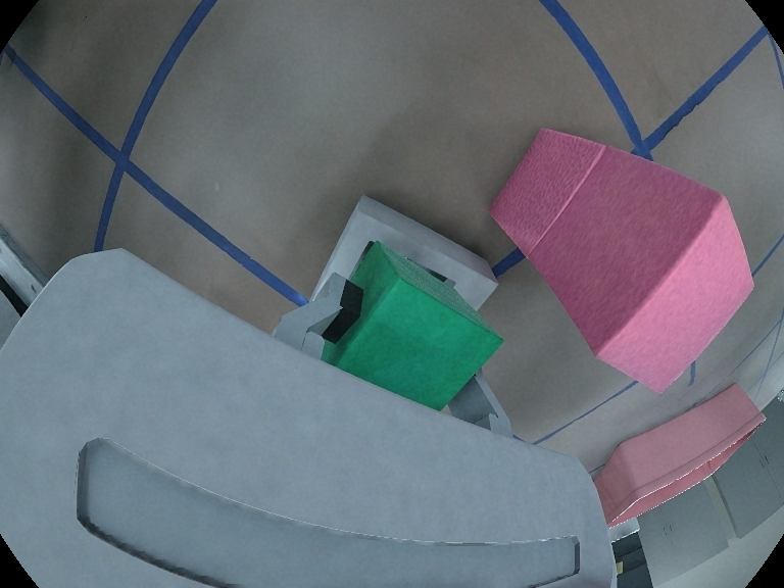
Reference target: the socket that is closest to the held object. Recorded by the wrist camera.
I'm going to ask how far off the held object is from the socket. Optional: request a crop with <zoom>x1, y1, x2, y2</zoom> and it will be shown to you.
<zoom>240, 190, 540, 490</zoom>
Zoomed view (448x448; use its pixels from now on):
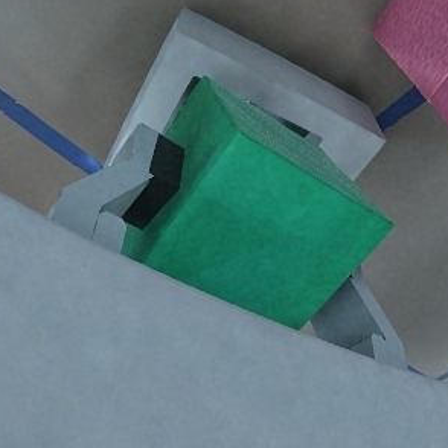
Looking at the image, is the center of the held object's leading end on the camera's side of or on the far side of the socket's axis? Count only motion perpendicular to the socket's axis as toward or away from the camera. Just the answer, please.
camera's side
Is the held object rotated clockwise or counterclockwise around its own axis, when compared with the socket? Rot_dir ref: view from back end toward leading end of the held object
clockwise
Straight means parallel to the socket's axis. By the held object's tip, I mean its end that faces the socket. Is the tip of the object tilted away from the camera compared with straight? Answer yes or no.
yes
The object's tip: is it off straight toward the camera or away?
Away, by 12°.
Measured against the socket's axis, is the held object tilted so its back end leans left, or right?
right
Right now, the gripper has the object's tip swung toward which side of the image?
Left
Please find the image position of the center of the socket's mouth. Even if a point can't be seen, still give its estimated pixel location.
[222, 166]
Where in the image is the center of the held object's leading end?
[220, 179]
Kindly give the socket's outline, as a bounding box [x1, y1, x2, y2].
[129, 74, 323, 238]
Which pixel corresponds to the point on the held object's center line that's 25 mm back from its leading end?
[233, 217]
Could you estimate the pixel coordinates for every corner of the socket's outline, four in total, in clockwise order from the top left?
[193, 74], [323, 138], [245, 238], [129, 192]
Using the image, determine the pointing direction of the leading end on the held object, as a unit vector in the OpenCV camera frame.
[-0.15, -0.37, 0.92]
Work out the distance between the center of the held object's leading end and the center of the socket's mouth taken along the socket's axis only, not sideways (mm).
21
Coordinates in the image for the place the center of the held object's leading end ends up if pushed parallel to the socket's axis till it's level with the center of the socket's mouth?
[221, 143]
